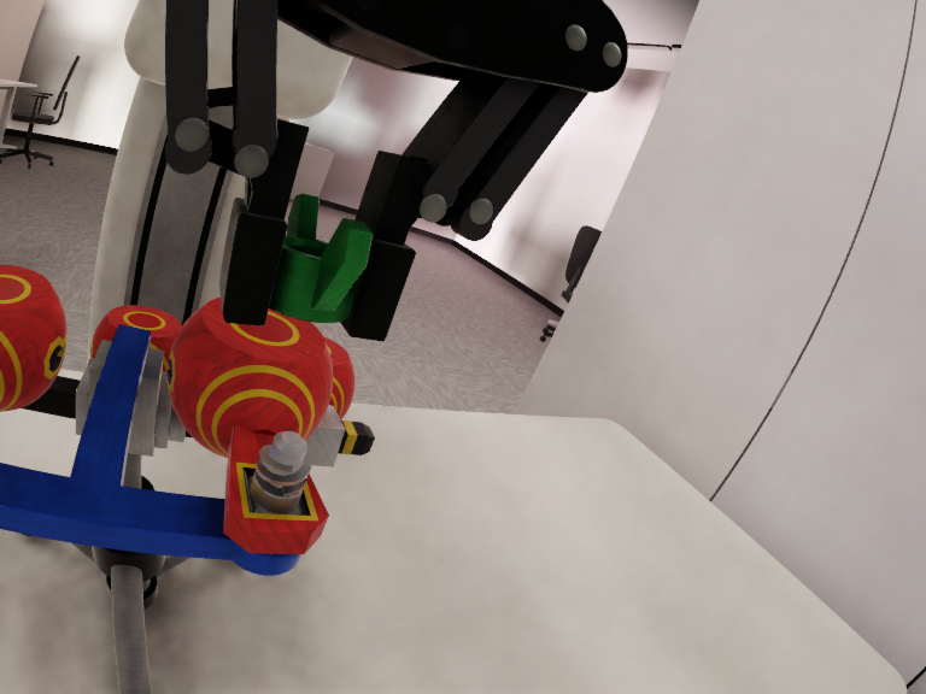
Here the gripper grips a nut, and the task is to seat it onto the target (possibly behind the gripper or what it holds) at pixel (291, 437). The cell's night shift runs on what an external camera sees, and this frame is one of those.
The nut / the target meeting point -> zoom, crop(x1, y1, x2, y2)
crop(90, 150, 430, 490)
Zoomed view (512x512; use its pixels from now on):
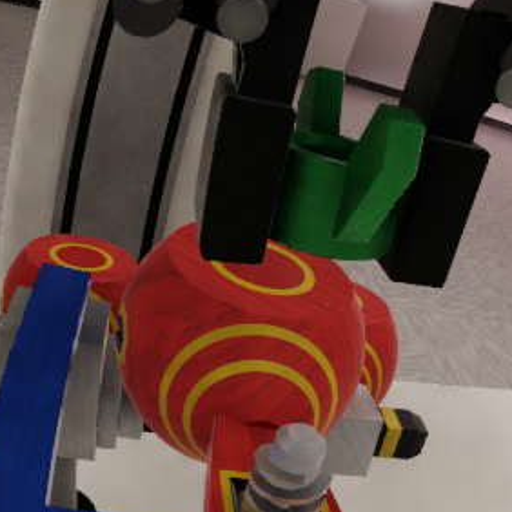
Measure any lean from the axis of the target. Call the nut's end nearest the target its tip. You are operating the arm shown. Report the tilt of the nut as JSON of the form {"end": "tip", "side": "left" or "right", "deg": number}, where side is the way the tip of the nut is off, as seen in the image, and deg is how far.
{"end": "tip", "side": "right", "deg": 4}
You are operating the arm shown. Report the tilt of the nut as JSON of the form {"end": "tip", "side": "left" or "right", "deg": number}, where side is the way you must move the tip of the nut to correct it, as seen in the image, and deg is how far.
{"end": "tip", "side": "left", "deg": 4}
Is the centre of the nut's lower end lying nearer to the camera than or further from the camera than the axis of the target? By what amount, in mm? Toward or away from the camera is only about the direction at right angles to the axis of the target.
further, 6 mm
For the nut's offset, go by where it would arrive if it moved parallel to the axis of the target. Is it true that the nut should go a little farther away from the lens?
No
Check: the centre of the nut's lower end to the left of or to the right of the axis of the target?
left
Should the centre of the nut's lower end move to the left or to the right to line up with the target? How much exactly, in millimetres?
right, 5 mm
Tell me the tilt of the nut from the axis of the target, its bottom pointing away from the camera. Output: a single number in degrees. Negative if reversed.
-2
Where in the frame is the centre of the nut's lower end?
[320, 234]
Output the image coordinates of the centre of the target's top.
[303, 432]
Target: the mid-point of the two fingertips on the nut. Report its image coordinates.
[317, 234]
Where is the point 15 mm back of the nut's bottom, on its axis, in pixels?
[351, 116]
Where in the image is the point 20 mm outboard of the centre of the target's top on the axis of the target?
[342, 298]
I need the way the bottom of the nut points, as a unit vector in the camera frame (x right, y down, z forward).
[-0.32, 0.90, 0.30]
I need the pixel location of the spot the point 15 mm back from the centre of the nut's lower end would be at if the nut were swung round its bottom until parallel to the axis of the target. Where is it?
[358, 119]
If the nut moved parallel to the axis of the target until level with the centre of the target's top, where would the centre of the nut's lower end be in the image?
[275, 396]
